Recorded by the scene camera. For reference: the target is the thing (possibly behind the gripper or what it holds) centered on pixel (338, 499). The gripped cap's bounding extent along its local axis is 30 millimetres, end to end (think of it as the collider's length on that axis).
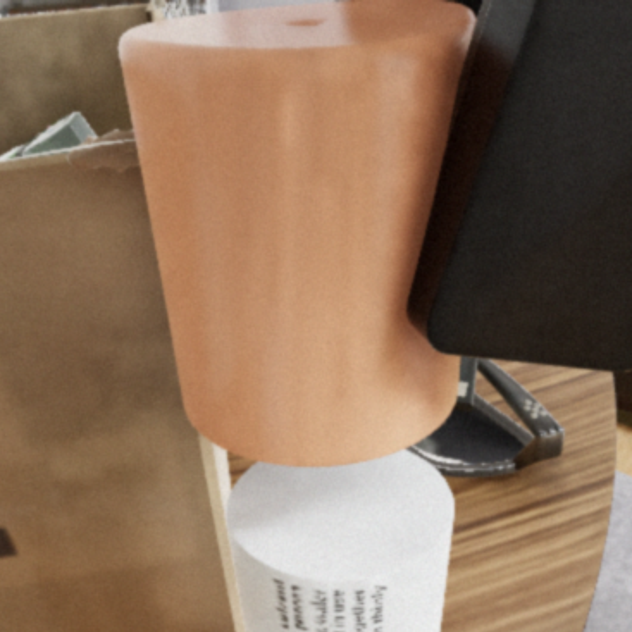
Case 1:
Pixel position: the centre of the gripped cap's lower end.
(319, 387)
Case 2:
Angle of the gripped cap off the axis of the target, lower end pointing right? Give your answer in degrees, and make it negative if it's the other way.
0
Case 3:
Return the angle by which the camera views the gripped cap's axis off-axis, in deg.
60
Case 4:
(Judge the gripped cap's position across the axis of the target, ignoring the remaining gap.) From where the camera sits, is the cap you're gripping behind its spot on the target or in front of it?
In front
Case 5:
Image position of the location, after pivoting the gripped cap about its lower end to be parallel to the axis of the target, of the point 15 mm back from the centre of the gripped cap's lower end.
(312, 233)
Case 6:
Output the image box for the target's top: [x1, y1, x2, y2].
[226, 437, 455, 579]
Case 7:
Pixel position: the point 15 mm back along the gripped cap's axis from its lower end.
(313, 234)
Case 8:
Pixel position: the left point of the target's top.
(225, 504)
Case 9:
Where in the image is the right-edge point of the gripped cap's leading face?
(455, 382)
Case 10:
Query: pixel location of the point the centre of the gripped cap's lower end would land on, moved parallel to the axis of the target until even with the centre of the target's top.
(324, 505)
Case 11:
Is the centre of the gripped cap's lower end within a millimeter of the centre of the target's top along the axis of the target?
no
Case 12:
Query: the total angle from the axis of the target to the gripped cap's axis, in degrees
1
